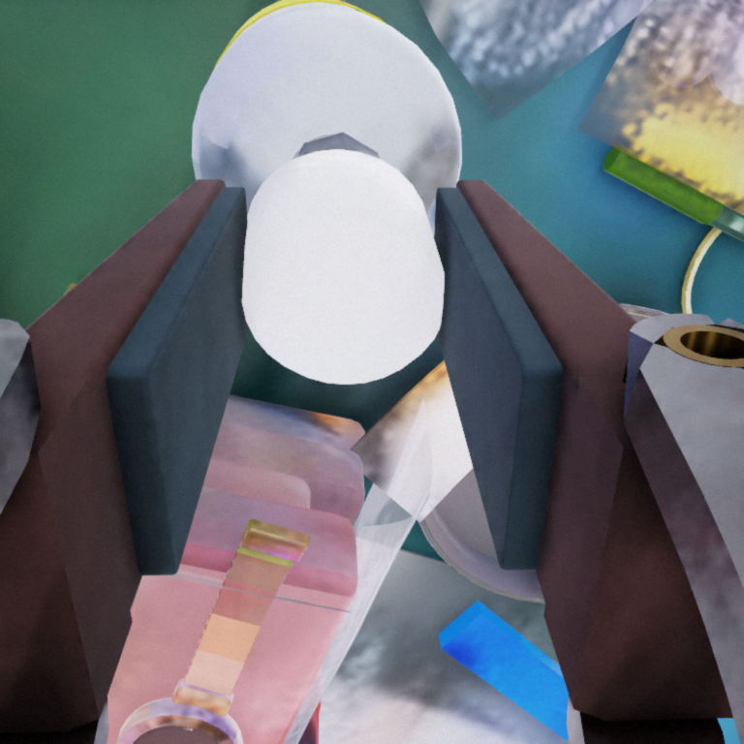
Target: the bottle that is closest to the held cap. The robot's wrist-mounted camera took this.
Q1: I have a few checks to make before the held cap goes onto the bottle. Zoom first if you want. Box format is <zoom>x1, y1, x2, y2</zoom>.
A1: <zoom>110, 10, 520, 420</zoom>
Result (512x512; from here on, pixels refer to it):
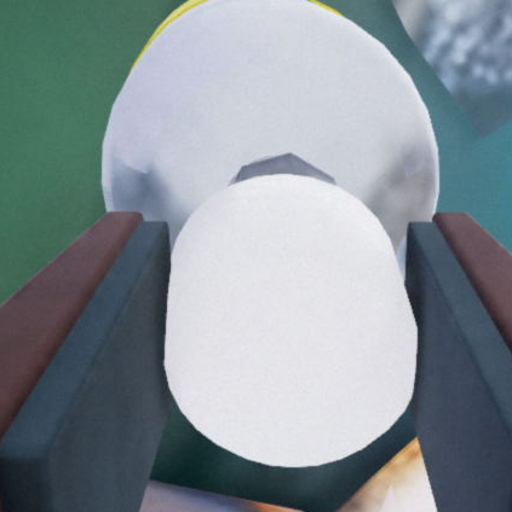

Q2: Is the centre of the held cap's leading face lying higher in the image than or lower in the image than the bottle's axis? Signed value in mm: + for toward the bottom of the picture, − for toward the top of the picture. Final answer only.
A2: -4

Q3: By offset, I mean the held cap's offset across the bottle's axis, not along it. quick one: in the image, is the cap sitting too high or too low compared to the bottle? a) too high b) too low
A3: a

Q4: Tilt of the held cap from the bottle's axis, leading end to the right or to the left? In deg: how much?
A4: 1° right

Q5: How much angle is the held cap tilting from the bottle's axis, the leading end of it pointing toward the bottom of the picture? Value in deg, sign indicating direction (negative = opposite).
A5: -13

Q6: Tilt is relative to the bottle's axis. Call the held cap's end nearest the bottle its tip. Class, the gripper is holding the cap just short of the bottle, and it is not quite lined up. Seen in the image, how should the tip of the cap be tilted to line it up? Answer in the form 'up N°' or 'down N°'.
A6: down 13°

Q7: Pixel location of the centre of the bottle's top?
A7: (282, 236)

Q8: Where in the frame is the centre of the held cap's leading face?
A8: (284, 285)

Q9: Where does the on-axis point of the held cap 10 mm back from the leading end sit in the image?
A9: (285, 326)

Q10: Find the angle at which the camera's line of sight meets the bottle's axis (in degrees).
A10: 12

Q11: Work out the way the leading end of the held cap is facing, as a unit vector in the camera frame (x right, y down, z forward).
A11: [-0.04, -0.62, 0.79]

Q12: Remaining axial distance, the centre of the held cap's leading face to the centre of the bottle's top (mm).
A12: Hard to tell when looking along the axis: probably 39 to 56 mm. A look from the side would settle it.

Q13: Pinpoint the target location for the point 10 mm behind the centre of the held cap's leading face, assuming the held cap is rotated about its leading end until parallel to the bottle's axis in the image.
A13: (285, 308)

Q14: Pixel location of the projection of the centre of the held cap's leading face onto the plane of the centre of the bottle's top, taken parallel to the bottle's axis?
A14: (281, 214)
